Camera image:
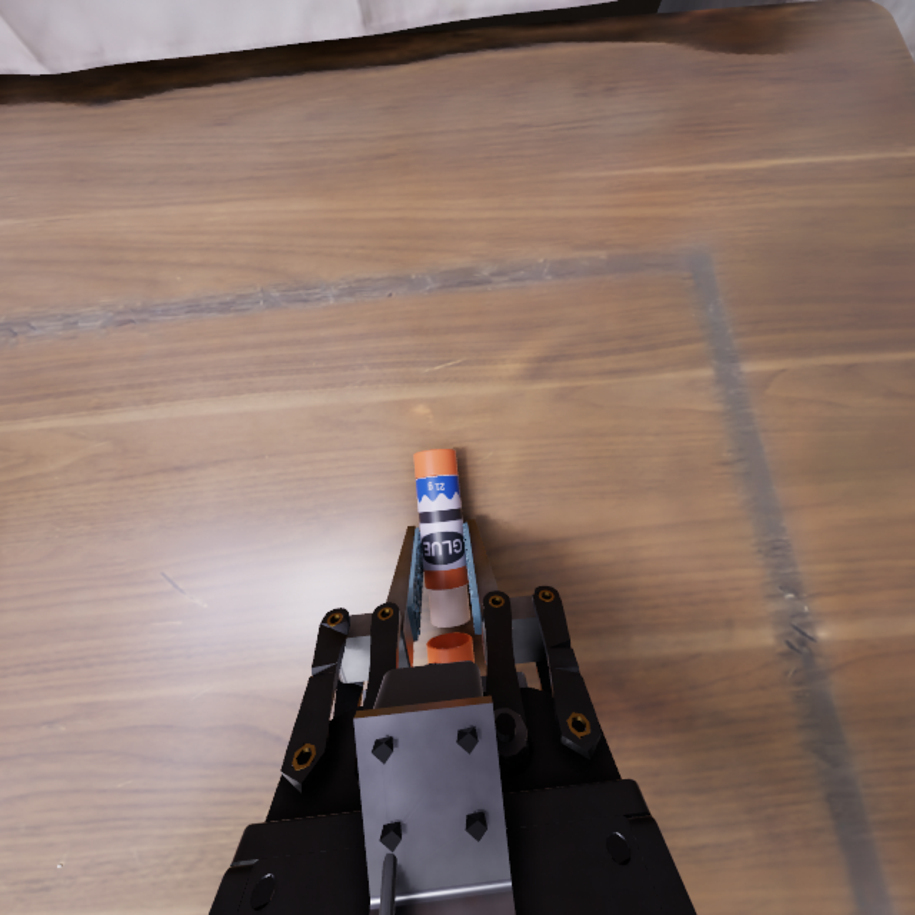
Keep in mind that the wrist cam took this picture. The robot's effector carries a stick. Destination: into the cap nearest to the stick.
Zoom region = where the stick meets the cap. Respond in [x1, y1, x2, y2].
[310, 480, 560, 730]
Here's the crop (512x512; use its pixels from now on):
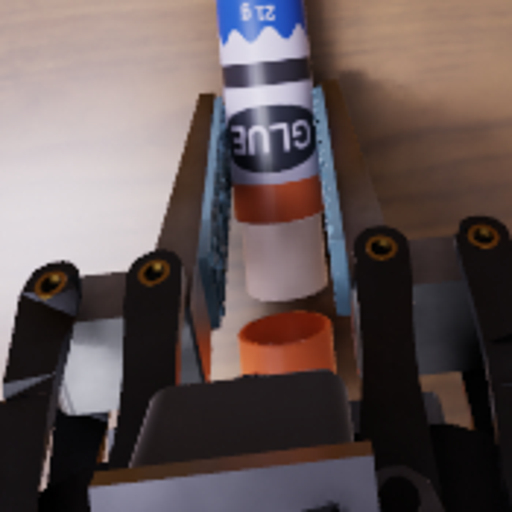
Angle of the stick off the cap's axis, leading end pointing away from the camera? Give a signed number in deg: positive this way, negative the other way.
3
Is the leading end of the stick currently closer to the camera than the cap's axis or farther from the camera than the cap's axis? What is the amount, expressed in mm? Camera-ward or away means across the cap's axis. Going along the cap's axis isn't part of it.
Hard to tell from this view: probably between 1.0 mm closer and 10.0 mm farther. A closer look or another angle would help.
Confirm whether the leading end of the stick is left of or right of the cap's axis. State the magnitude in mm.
right, 2.0 mm
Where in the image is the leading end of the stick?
[287, 285]
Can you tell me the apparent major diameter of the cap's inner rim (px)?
84 px
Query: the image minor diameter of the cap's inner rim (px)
29 px
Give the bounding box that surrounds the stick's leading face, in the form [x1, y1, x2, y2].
[247, 271, 327, 301]
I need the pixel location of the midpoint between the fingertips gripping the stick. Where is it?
[272, 125]
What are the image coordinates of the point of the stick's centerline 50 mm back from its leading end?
[270, 106]
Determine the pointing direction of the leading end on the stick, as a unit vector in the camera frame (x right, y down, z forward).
[0.10, 0.99, -0.13]
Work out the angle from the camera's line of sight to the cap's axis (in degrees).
72°
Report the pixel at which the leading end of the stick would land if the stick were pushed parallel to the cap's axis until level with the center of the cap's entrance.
[291, 324]
